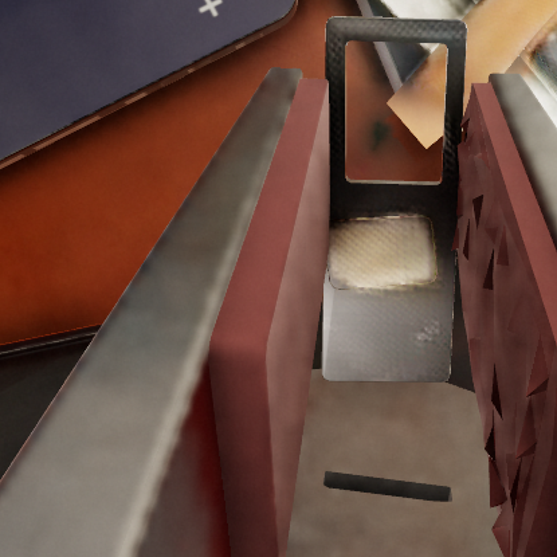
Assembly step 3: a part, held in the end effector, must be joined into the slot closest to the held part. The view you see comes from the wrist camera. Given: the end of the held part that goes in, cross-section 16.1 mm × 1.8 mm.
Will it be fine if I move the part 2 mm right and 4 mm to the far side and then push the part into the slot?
No. Tilt the part's back end 6° right, pivoting on its leading end. Then make that move, and guide it straight in.
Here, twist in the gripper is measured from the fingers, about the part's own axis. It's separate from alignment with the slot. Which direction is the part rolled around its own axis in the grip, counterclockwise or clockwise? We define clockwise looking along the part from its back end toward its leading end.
Clockwise
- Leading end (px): [385, 381]
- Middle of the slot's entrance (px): [387, 487]
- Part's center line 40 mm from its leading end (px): [392, 60]
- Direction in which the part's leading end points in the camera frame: [-0.01, 0.98, 0.22]
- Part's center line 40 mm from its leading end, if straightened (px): [430, 62]
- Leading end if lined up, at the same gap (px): [405, 369]
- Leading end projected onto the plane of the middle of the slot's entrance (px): [368, 502]
